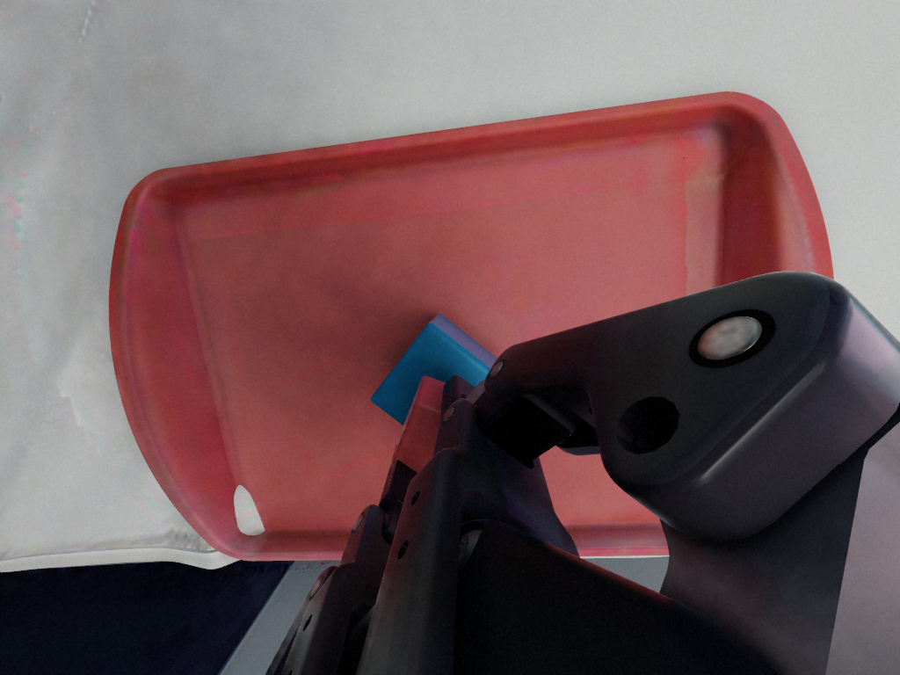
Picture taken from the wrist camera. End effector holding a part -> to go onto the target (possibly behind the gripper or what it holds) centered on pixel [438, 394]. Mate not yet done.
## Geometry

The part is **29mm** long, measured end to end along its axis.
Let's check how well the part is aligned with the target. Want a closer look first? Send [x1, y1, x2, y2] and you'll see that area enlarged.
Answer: [330, 260, 590, 520]
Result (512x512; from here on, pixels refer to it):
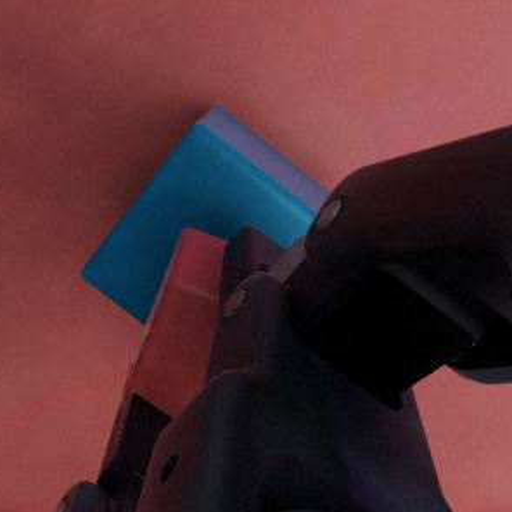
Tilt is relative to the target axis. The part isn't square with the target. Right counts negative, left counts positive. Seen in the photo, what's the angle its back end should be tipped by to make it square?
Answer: 5°
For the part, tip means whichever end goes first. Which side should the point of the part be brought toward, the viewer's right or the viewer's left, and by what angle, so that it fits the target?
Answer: The viewer's right, 5°
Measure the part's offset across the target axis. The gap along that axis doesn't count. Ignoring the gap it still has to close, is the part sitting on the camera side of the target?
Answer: No
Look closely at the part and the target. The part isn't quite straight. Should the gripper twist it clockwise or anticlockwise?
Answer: clockwise
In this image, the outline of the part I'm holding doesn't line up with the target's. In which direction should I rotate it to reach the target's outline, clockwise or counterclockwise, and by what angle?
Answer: Clockwise, 17°.
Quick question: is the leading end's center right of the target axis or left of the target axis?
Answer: right
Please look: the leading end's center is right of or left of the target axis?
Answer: right
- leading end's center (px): (222, 301)
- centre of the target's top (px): (214, 264)
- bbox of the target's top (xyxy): [76, 122, 360, 395]
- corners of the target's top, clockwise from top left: (195, 122), (360, 250), (233, 395), (76, 276)
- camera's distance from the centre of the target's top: 14.8 cm
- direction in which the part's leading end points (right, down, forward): [-0.01, -0.19, 0.98]
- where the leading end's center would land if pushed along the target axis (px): (226, 285)
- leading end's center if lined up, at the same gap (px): (210, 279)
